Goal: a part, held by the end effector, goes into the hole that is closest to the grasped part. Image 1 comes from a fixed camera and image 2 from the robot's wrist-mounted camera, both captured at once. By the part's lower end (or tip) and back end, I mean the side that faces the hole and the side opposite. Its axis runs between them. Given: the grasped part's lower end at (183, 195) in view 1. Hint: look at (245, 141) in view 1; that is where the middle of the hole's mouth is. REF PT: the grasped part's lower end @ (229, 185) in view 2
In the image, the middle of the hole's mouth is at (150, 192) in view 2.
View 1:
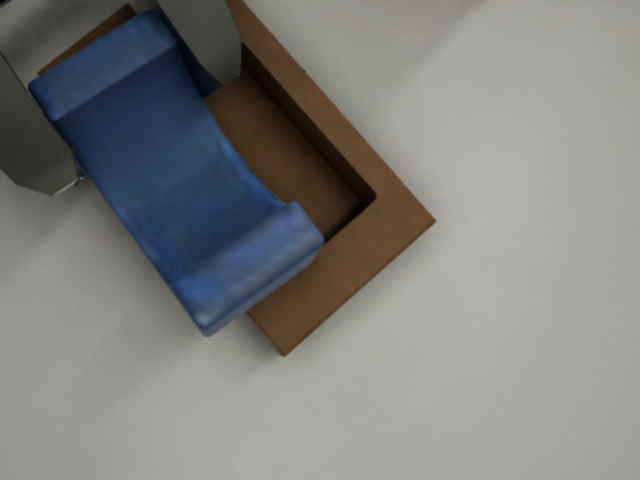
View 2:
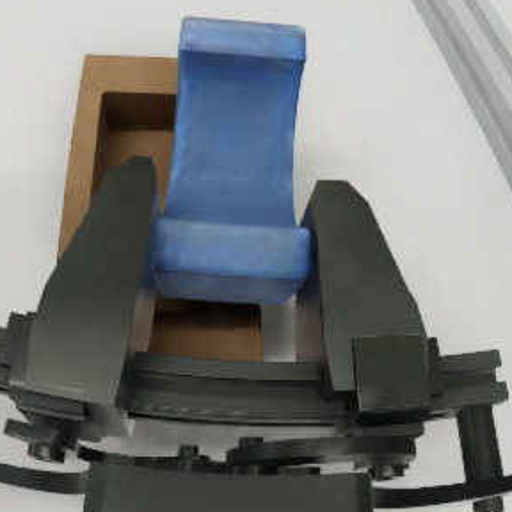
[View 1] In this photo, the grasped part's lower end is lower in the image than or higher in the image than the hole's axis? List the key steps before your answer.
Lower end at (183, 195), hole at (245, 141)
Gap along the axis ≈ 3.4 mm
Pushed straight in, it lands at (183, 198)
Its miss has a component of 58.3 px down in the image
Scale that way ≈ 4.17 px/mm
Offset = 58.3 / 4.17 = 14.0 mm
Answer: Lower
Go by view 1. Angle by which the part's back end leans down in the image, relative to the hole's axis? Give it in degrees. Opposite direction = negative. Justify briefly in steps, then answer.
Lower end at (183, 195)
20 mm back along its center line: (177, 173)
If it were straight, that would be at (177, 178)
The difference has a component of 5.5 px up in the image
At about 4.78 px/mm, that's 5.5 / 4.78 = 1.2 mm
Its back end leans asin(1.2 / 20) = 3° that way, so its lower end points down in the image
Answer: -3
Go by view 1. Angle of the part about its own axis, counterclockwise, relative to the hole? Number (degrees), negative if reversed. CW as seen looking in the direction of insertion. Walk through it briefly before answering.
Across its lower end, its midline runs from (128, 232) to (235, 159)
Matched to the hole, that would run from (132, 237) to (232, 155)
So it's rolled about 5° clockwise
Answer: -5
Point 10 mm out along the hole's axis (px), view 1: (246, 130)
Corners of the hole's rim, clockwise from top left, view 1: (110, 84), (210, 5), (379, 196), (282, 281)
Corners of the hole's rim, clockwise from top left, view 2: (102, 91), (209, 95), (214, 312), (81, 307)
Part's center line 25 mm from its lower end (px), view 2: (236, 142)
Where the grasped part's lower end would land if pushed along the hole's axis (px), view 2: (228, 190)
